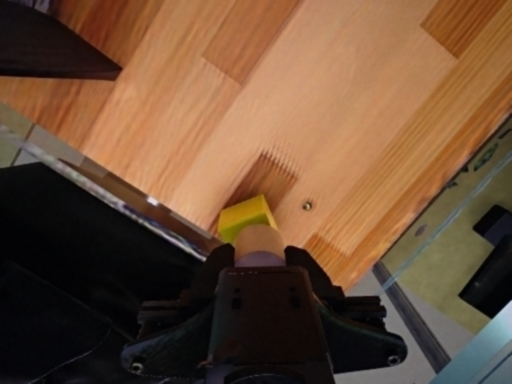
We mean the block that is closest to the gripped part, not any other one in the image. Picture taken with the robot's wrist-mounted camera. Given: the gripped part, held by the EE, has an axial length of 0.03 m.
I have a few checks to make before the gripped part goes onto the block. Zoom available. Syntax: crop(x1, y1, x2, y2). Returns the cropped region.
crop(210, 170, 340, 300)
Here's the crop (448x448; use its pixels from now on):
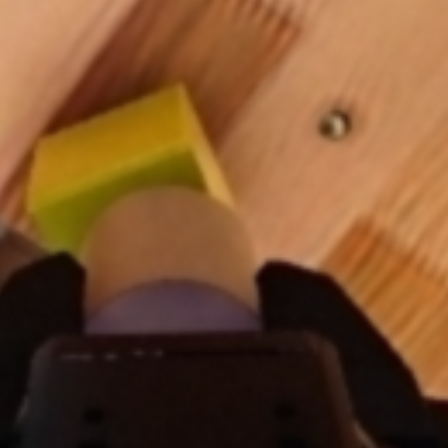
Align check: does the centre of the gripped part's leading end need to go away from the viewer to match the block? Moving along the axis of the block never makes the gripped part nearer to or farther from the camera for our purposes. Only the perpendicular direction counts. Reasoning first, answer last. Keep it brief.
Leading end at (168, 265), block at (138, 243)
Gap along the axis ≈ 6.0 mm
Pushed straight on, it lands at (167, 248)
Its miss has a component of 6.8 px away from the viewer
Scale that way ≈ 5.41 px/mm
Offset = 6.8 / 5.41 = 1.3 mm
Answer: no
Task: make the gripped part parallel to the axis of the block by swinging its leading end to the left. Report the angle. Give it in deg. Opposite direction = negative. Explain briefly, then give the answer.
Leading end at (168, 265)
20 mm back along its center line: (171, 331)
If it were straight, that would be at (172, 328)
The difference has a component of 1.3 px to the left
At about 6.78 px/mm, that's 1.3 / 6.78 = 0.2 mm
Its back end leans asin(0.2 / 20) = 1° that way, so its leading end points to the right
Answer: +1
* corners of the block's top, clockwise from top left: (23, 205), (187, 139), (250, 280), (90, 341)
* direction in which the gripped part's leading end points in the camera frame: [-0.01, -0.35, 0.94]
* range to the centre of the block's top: 20.8 cm
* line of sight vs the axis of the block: 26°
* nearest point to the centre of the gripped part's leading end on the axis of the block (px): (138, 259)
